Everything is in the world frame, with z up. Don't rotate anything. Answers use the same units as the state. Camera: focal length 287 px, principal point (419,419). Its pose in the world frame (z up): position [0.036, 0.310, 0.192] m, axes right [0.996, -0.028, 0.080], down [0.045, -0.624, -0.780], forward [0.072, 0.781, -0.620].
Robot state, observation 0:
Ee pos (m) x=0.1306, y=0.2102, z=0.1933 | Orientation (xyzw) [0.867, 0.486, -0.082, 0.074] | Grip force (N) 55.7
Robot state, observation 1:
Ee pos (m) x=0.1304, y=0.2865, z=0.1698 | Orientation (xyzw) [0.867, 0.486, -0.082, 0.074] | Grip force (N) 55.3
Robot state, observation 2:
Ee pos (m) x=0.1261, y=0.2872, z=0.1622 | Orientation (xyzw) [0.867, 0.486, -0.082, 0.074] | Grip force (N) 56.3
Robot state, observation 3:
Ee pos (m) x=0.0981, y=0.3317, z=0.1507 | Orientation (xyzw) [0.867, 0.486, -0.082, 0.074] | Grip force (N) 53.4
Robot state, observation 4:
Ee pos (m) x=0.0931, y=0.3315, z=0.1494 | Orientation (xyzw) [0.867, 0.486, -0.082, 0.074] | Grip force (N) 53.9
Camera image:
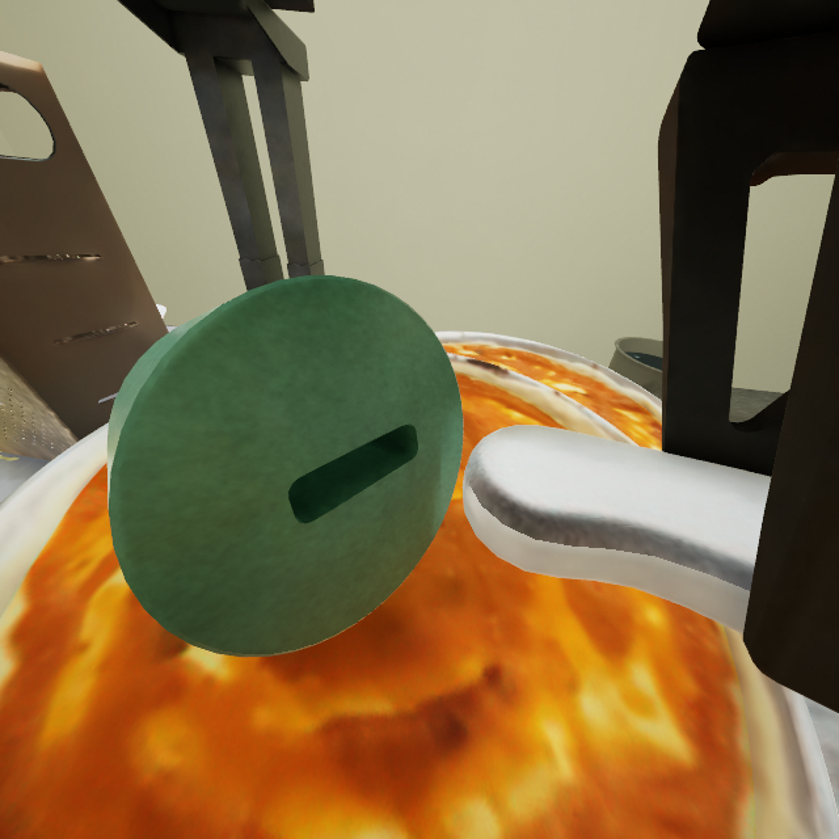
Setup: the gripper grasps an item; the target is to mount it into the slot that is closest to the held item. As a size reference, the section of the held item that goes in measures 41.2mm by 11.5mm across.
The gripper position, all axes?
x=0.0931, y=0.3315, z=0.1494
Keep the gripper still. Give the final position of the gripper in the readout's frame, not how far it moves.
x=0.0931, y=0.3315, z=0.1494
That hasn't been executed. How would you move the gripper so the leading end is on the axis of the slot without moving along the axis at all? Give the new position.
x=0.0843, y=0.3212, z=0.1485
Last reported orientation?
[0.867, 0.486, -0.082, 0.074]
